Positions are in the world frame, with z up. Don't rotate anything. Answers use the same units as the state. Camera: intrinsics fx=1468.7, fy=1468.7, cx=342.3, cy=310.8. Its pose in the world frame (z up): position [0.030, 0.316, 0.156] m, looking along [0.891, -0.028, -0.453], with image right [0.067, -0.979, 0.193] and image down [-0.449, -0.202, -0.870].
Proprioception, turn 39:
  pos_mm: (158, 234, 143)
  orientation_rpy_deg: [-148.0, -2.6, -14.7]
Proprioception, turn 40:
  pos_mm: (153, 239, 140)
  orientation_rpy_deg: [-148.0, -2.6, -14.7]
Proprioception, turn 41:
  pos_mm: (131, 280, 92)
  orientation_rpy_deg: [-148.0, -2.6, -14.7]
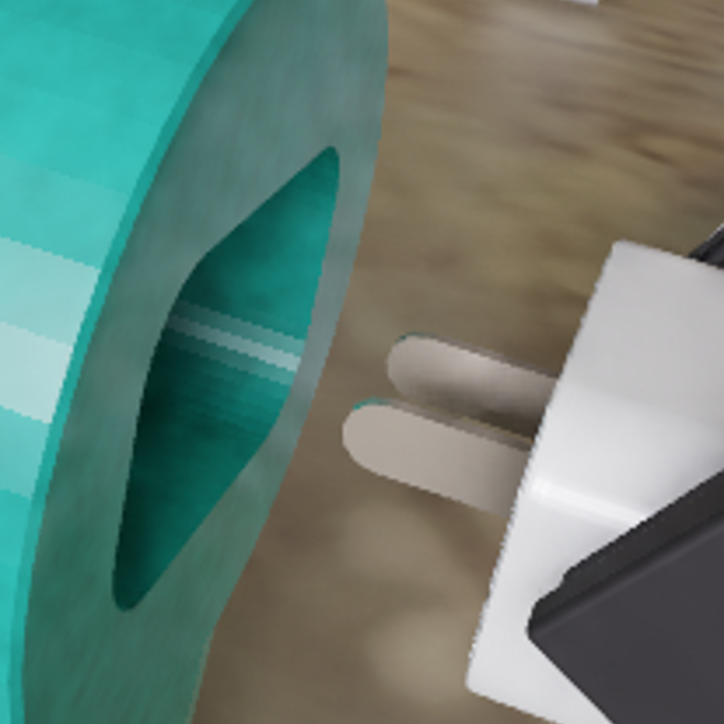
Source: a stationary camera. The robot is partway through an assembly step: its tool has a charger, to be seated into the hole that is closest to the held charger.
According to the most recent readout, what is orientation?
[-148.0, -2.6, -14.7]
